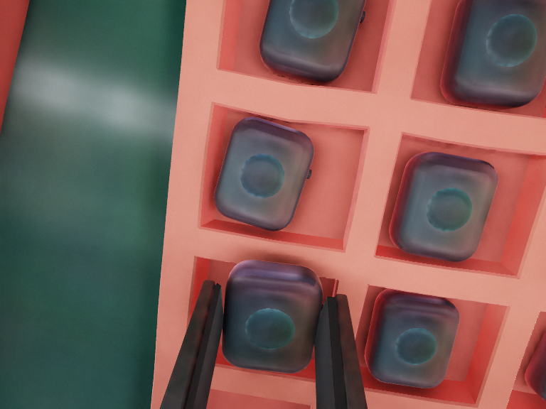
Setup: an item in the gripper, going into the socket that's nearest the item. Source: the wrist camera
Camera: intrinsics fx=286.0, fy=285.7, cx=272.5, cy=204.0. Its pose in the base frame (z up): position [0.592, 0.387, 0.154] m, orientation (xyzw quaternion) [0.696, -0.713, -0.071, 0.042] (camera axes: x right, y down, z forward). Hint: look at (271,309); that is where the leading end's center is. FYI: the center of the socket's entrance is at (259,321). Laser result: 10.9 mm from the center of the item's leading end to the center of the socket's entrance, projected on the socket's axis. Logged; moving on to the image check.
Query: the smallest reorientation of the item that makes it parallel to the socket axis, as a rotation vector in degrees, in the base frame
[0, 8, 0]
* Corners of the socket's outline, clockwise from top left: (196,256), (339,280), (318,382), (184,359)
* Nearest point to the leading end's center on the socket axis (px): (256,335)
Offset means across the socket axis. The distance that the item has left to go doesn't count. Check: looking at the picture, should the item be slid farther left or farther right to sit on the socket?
Farther left
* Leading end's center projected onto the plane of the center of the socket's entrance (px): (272,297)
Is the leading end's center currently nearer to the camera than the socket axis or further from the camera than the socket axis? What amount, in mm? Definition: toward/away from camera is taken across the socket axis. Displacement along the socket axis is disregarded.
Nearer, 13 mm
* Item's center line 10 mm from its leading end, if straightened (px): (270,322)
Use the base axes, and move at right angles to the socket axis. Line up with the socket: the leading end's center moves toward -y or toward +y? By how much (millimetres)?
+y, 7 mm
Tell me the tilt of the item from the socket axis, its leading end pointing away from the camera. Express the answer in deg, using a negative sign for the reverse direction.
-8
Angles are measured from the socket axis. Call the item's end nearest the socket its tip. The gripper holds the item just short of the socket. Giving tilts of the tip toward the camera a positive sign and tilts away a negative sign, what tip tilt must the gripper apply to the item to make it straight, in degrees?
-8°
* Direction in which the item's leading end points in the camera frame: [0.04, -0.29, 0.95]
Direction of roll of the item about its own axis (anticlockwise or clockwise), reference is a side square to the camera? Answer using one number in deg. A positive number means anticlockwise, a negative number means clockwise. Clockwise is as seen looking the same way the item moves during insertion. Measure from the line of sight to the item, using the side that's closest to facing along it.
-3
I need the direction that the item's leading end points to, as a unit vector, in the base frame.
[0.14, 0.00, -0.99]
